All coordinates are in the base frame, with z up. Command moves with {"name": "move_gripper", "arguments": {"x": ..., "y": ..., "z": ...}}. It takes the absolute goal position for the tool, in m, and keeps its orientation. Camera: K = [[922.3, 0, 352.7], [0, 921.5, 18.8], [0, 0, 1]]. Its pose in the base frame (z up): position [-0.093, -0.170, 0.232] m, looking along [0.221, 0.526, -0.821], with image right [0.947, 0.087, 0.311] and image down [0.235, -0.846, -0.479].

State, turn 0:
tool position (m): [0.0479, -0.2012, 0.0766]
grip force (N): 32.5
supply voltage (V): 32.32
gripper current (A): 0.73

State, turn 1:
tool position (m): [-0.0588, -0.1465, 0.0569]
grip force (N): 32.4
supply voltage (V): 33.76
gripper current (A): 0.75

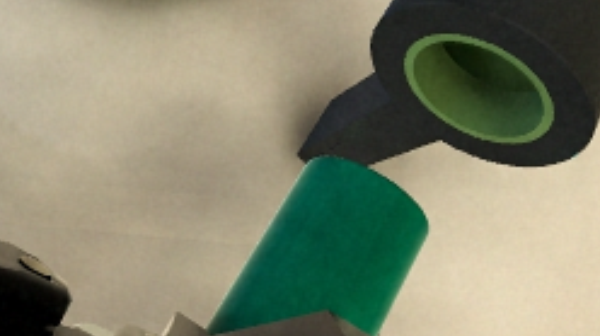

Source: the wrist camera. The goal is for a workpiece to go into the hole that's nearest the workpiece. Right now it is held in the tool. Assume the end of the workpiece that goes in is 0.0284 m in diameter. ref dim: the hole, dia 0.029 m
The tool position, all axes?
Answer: [-0.0588, -0.1465, 0.0569]
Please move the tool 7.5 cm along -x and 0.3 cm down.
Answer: {"name": "move_gripper", "arguments": {"x": -0.1338, "y": -0.1465, "z": 0.0539}}
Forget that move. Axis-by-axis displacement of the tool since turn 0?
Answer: [-0.1067, 0.0547, -0.0197]
